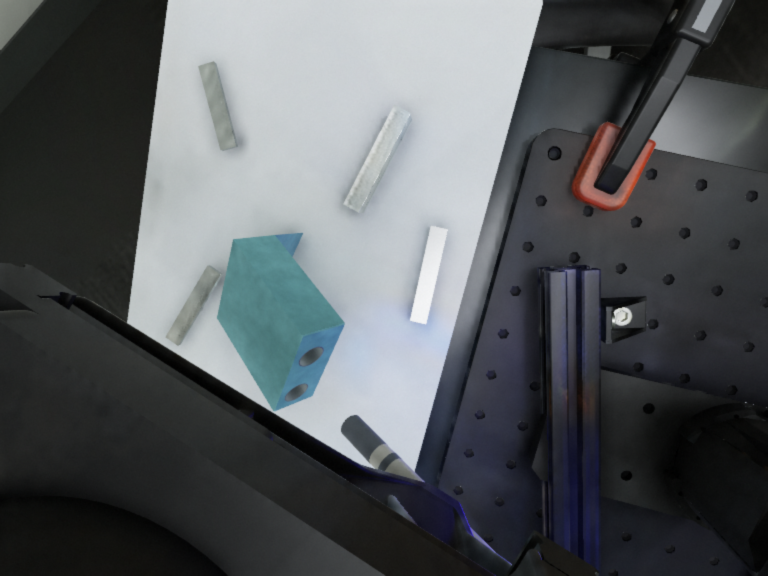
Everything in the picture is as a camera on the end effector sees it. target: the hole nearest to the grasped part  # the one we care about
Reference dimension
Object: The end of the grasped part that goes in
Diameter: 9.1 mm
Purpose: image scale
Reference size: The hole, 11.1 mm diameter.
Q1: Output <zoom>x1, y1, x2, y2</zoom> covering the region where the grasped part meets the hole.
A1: <zoom>250, 320, 470, 540</zoom>
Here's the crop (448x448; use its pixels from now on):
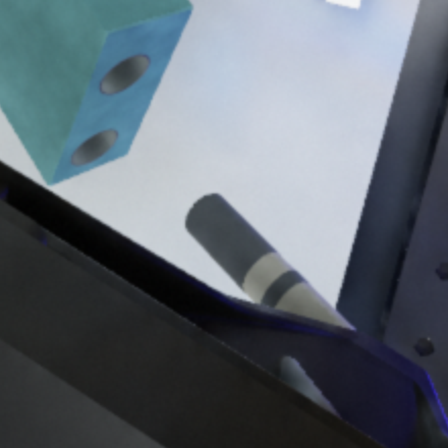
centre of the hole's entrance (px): (125, 74)
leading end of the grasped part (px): (202, 211)
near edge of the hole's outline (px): (118, 64)
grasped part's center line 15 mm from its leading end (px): (251, 261)
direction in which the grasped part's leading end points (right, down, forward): [-0.64, -0.41, 0.65]
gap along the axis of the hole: 3.27 cm
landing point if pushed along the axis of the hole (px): (115, 86)
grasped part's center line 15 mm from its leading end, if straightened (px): (247, 276)
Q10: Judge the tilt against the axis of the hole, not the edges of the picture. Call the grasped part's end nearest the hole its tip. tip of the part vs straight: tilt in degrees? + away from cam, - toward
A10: +16°
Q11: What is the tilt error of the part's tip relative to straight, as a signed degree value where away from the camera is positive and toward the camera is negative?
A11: +16°
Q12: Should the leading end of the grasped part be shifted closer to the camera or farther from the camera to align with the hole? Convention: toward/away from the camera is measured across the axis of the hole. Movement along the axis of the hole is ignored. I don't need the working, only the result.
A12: closer
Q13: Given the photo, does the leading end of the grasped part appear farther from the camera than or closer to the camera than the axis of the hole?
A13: farther
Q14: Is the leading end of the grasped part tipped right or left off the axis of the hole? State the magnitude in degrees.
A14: 8° left
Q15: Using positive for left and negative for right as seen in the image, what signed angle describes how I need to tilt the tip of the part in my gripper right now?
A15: -8°
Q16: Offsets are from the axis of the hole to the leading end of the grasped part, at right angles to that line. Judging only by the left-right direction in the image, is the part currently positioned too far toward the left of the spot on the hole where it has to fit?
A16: Yes
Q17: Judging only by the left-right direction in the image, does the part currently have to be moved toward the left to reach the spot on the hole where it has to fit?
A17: No
